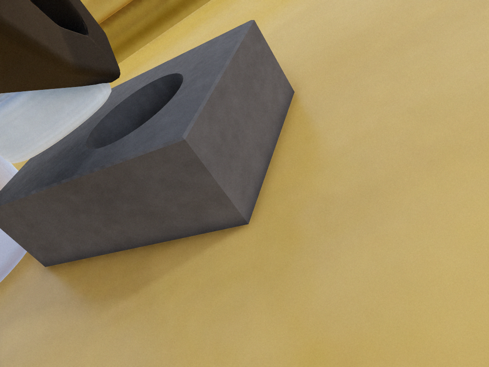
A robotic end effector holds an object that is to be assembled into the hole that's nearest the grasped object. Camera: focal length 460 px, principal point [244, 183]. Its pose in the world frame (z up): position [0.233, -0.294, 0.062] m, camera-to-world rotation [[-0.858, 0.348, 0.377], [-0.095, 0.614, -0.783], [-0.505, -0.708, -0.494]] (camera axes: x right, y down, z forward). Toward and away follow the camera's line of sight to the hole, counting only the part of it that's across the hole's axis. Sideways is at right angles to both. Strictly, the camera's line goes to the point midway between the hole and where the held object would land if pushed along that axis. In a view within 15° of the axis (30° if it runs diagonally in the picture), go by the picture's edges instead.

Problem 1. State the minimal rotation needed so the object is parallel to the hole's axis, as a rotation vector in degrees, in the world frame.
[-4, -1, 0]
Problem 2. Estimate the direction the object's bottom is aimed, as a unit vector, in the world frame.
[-0.01, 0.07, -1.00]
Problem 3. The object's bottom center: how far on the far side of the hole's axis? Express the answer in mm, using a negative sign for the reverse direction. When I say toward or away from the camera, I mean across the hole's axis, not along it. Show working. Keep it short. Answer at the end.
Bottom at [63, 126], hole at [134, 109]
Gap along the axis ≈ 8.9 mm
Pushed straight in, it lands at [86, 151]
Its miss has a component of 3.8 px nearer to the camera
Scale that way ≈ 0.93 px/mm
Offset = 3.8 / 0.93 = 4.1 mm
Answer: -4.1
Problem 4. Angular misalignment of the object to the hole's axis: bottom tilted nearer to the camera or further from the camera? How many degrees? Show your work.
Bottom at [63, 126]
10 mm back along its center line: [37, 95]
If it were straight, that would be at [36, 96]
The difference has a component of 0.3 px further from the camera
At about 0.55 px/mm, that's 0.3 / 0.55 = 0.5 mm
Its rear end leans asin(0.5 / 10) = 3° that way, so its bottom points nearer to the camera
Answer: 3° nearer
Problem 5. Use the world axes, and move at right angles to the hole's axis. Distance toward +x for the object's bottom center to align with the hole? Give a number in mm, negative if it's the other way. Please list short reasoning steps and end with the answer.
Move to the right ≈ 17.8 mm, along [-0.82, -0.58, 0.00]
Move further from the camera ≈ 4.1 mm, along [0.58, -0.82, 0.00]
x: 17.8 × -0.82 + 4.1 × 0.58 = -12.2 mm
Answer: -12.2
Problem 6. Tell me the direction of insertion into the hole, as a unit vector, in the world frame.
[0.00, 0.00, -1.00]
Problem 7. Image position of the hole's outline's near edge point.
[148, 120]
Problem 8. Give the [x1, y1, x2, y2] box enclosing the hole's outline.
[85, 73, 183, 149]
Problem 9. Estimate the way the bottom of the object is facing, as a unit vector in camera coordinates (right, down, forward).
[0.51, 0.74, 0.44]
